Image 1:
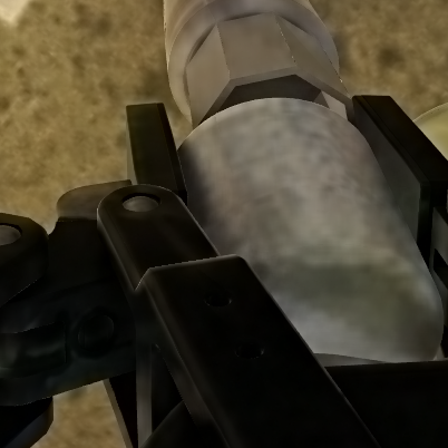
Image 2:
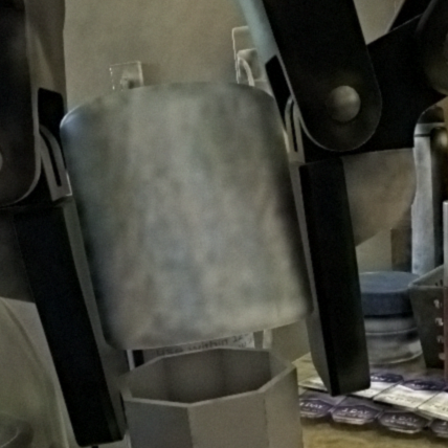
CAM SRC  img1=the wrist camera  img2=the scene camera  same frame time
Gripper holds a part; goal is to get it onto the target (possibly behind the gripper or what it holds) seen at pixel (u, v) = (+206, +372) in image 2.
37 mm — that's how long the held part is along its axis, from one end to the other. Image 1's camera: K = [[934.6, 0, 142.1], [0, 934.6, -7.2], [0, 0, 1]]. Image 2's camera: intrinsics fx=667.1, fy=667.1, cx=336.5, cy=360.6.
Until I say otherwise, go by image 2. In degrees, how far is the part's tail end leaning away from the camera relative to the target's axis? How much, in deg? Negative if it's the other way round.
11
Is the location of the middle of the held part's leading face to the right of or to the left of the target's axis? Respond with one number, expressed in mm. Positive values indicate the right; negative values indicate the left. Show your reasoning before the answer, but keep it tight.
Leading end at (215, 331), target at (206, 372)
Gap along the axis ≈ 6.0 mm
Pushed straight on, it lands at (219, 365)
Its miss has a component of 14.0 px to the right
Scale that way ≈ 6.0 px/mm
Offset = 14.0 / 6.0 = 2.3 mm
Answer: 2.3
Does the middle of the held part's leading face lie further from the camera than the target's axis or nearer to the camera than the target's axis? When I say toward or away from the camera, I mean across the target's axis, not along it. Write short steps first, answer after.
Image 2: leading end at (215, 331), target at (206, 372)
Image 1: leading end at (269, 178), target at (278, 146)
Let g be the gap along the axis, d the offset away from image 2's camera, and s the offset to the right in image 2
s ≈ 2.3 mm
In image 2 it looks 6.7 mm out along the axis: 0.95 g + 0.32 d = 6.7
In image 1 it looks 4.7 mm out along the axis: 0.44 g + 0.86 d - 0.26 s = 4.7
Solving: g = 6.0 mm, d = 3.1 mm
Answer: further
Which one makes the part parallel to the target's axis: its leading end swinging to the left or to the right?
left
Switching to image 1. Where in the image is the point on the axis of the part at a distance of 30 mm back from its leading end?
(307, 309)
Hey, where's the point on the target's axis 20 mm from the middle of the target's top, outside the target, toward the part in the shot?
(295, 201)
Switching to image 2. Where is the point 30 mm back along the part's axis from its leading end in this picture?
(181, 149)
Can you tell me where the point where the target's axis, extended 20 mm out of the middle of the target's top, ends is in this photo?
(190, 253)
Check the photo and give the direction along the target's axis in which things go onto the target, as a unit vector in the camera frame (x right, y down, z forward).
[0.06, 0.95, 0.32]
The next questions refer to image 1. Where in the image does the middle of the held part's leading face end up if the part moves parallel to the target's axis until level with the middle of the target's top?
(264, 162)
